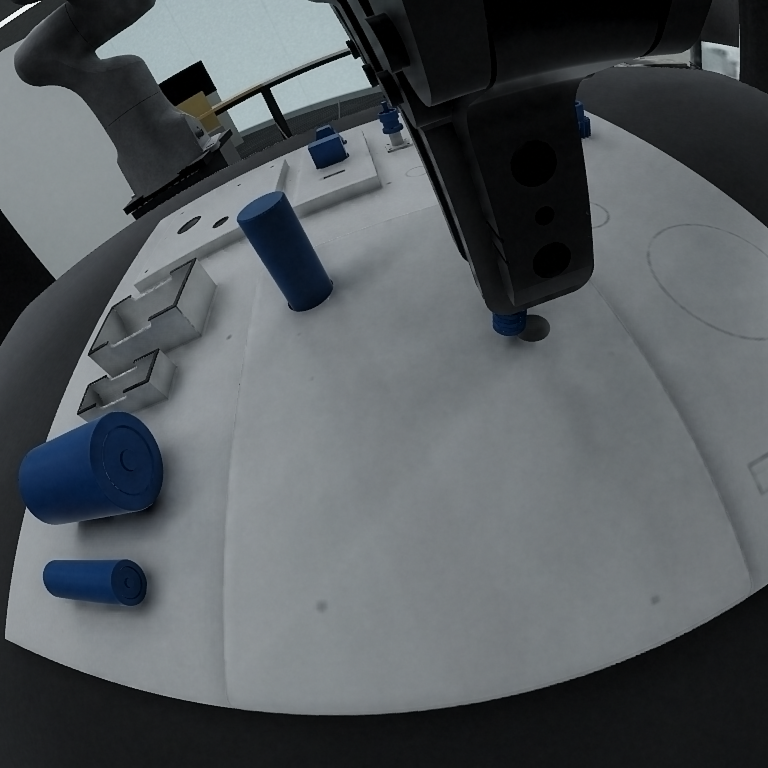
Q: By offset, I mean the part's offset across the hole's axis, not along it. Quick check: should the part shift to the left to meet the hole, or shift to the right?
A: It should shift to the right.

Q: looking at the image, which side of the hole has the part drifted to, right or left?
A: left

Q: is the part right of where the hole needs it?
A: no

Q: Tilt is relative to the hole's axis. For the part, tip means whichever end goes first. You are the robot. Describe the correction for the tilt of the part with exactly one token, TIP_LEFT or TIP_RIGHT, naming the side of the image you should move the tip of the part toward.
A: TIP_RIGHT

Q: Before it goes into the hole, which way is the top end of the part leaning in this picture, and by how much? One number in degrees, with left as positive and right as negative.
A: -5°

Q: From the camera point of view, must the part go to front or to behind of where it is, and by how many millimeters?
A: To behind, 1.9 mm
